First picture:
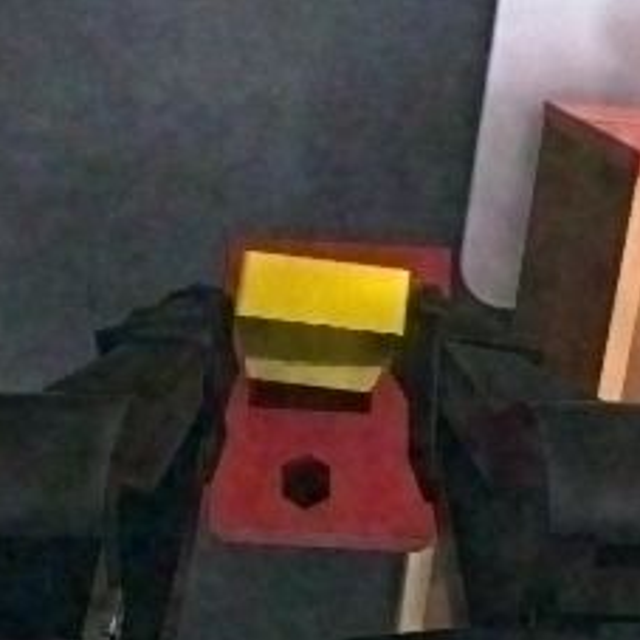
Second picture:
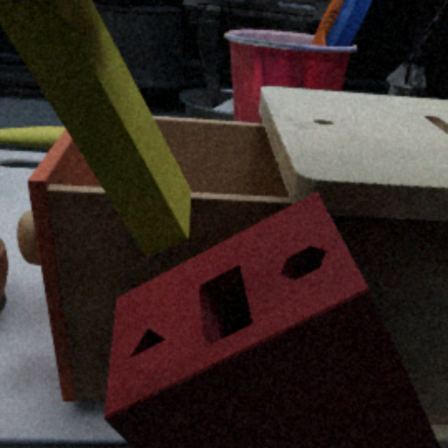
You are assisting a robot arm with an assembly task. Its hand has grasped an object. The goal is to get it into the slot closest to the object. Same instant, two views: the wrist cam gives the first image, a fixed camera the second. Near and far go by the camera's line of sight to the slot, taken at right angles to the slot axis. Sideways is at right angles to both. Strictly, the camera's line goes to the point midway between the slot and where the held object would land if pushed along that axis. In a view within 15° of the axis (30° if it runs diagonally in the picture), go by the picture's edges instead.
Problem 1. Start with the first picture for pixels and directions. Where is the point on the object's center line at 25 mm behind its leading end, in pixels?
(313, 343)

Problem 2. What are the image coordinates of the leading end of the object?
(310, 361)

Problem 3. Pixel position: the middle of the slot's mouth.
(310, 382)

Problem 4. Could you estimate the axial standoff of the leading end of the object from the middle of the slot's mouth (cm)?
2.4

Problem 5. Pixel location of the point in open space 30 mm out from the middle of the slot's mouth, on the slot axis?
(312, 354)

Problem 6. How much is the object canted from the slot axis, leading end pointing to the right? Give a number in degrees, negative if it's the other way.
-0.5

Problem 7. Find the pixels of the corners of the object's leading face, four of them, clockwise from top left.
(253, 331), (374, 346), (368, 392), (247, 377)

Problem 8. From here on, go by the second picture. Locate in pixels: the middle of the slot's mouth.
(223, 303)

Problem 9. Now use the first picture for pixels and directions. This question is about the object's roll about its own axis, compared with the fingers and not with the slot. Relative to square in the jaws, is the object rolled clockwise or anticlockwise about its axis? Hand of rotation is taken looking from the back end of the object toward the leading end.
clockwise

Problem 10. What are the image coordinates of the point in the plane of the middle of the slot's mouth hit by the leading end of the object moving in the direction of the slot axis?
(309, 383)

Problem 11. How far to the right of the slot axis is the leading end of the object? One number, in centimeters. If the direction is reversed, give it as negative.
0.0

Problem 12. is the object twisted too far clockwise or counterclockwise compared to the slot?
clockwise

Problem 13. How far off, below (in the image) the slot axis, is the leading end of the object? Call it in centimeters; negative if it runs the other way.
0.0

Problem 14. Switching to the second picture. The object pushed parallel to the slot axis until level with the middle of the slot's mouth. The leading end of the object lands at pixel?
(224, 303)

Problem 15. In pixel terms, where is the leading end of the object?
(171, 223)

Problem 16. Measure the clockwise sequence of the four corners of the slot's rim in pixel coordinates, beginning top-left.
(198, 285), (239, 264), (252, 323), (204, 347)

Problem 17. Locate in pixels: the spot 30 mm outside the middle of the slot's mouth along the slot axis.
(155, 202)

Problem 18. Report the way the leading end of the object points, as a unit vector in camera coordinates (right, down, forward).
[0.38, 0.69, 0.61]

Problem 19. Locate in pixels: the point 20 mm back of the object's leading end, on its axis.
(123, 138)

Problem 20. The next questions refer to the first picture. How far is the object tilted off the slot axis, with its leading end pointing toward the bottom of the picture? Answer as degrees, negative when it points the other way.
-3.9

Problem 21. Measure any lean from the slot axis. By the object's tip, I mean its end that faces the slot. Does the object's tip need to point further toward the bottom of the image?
Yes
